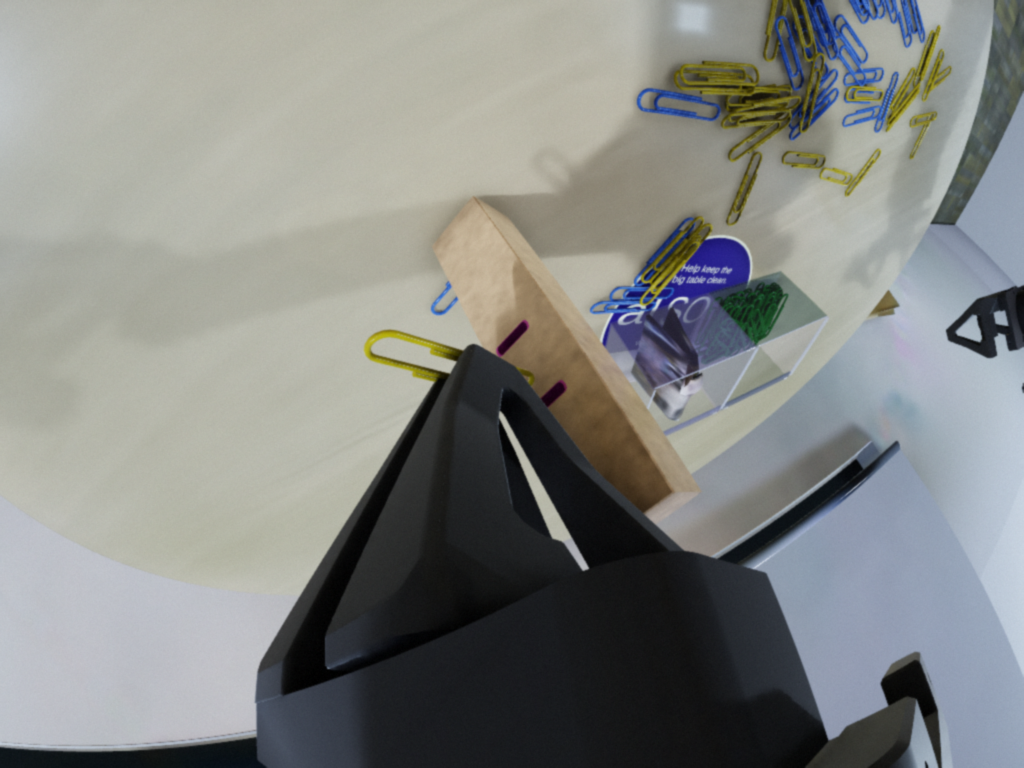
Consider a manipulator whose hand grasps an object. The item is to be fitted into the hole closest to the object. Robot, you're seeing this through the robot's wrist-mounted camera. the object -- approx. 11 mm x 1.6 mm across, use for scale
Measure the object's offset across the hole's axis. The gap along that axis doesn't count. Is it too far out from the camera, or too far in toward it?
Too far out from the camera, 3 mm.

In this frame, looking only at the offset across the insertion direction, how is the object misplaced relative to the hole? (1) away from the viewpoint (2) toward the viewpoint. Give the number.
1

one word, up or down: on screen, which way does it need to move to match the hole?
down

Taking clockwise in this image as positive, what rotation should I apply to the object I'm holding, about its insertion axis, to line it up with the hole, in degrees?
-4°

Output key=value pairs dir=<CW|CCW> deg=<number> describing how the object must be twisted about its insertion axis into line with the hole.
dir=CCW deg=4
